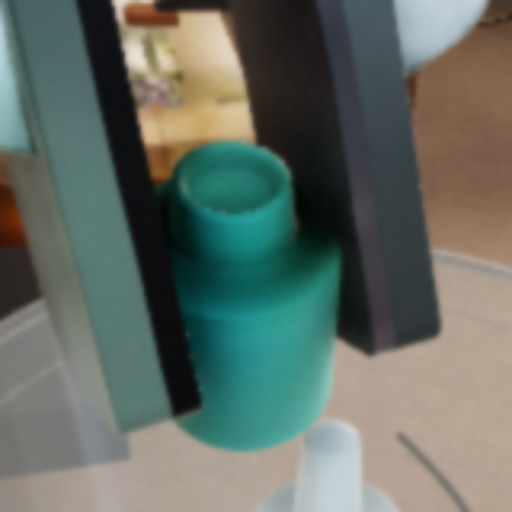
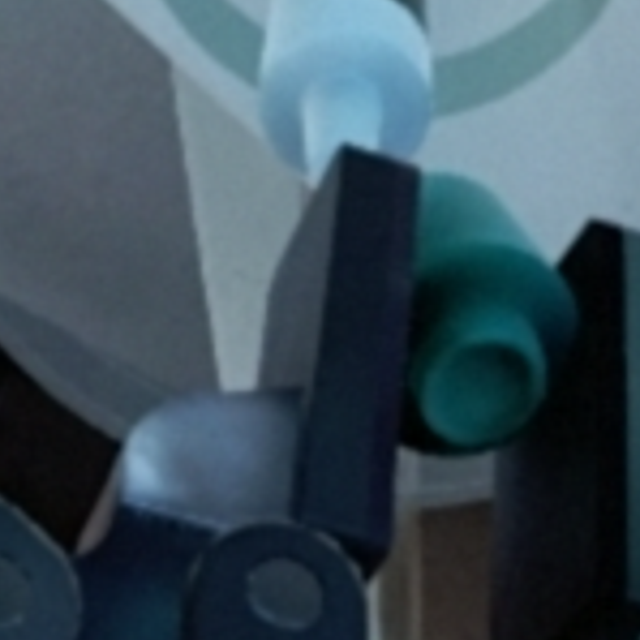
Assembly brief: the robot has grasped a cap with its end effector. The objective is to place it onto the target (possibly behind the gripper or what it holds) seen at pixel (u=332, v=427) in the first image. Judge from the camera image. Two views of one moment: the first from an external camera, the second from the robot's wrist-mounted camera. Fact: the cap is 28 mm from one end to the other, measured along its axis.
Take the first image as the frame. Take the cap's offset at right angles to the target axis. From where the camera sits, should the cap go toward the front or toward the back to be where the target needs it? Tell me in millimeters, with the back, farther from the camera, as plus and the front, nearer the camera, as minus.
+2.2 mm
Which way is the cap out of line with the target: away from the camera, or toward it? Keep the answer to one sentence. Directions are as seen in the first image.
It is out of line toward the camera.
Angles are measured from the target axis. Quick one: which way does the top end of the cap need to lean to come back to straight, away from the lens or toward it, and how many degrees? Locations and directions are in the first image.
Away from the lens, 13°
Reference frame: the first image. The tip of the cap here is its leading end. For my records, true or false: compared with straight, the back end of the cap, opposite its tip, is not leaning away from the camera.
True
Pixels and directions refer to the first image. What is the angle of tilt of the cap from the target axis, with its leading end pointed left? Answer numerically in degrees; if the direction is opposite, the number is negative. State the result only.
-2
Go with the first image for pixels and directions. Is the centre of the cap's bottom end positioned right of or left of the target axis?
Left
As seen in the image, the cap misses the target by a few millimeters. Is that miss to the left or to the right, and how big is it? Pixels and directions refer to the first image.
To the left, 8.9 mm
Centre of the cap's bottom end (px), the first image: [246, 381]
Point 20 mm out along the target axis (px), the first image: [341, 274]
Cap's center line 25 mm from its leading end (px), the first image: [233, 200]
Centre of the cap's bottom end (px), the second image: [422, 262]
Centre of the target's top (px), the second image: [338, 177]
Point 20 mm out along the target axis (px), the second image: [329, 284]
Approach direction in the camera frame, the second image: [0.01, -0.30, 0.95]
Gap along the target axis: 7.9 mm
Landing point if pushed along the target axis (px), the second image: [422, 221]
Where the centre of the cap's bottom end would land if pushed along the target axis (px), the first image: [245, 440]
